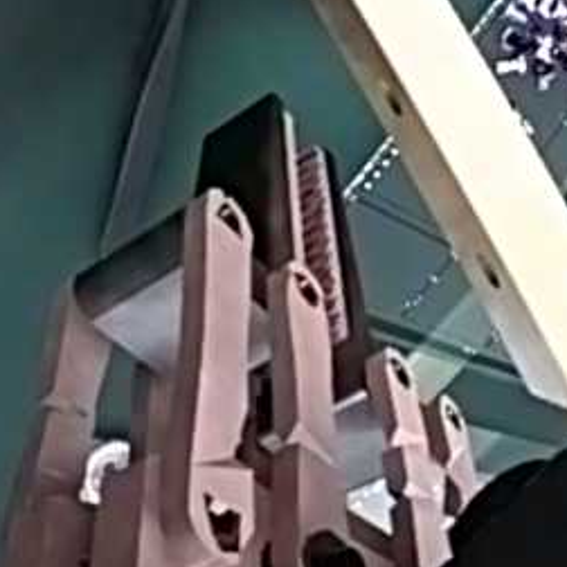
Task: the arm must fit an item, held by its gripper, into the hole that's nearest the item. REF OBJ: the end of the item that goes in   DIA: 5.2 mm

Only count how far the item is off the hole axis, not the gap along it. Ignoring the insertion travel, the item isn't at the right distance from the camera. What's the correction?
Bring it closer to the camera.
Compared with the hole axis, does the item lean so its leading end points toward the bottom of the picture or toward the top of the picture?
down
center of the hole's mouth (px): [390, 98]
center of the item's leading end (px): [294, 151]
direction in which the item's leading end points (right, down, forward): [0.94, -0.33, 0.03]
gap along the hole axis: 23.7 mm
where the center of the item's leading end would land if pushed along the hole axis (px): [385, 102]
